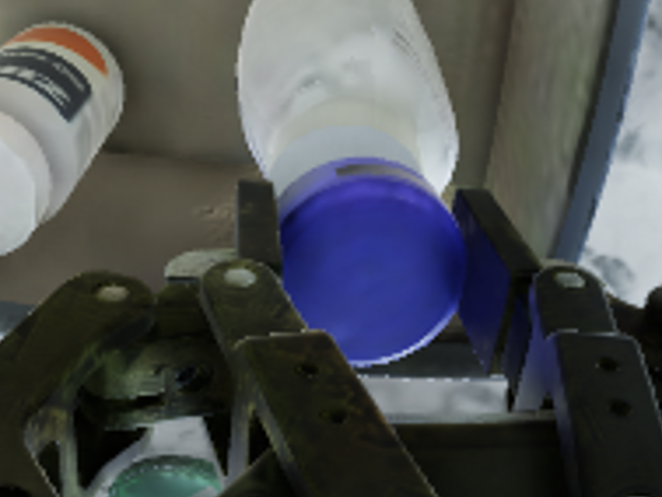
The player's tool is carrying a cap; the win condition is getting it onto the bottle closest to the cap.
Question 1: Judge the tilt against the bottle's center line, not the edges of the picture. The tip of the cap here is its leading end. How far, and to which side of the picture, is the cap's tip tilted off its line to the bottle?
8° to the left
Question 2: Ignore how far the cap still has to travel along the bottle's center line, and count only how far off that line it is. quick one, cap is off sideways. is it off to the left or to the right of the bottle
to the right
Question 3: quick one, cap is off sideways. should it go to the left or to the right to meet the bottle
to the left
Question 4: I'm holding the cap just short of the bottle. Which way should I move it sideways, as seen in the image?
Left.
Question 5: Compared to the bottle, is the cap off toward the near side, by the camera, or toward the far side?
Toward the far side, 2.1 mm.
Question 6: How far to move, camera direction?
2.1 mm toward the camera.
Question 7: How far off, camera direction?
2.1 mm too far from the camera.
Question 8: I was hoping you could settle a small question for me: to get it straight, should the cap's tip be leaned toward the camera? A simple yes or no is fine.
Yes
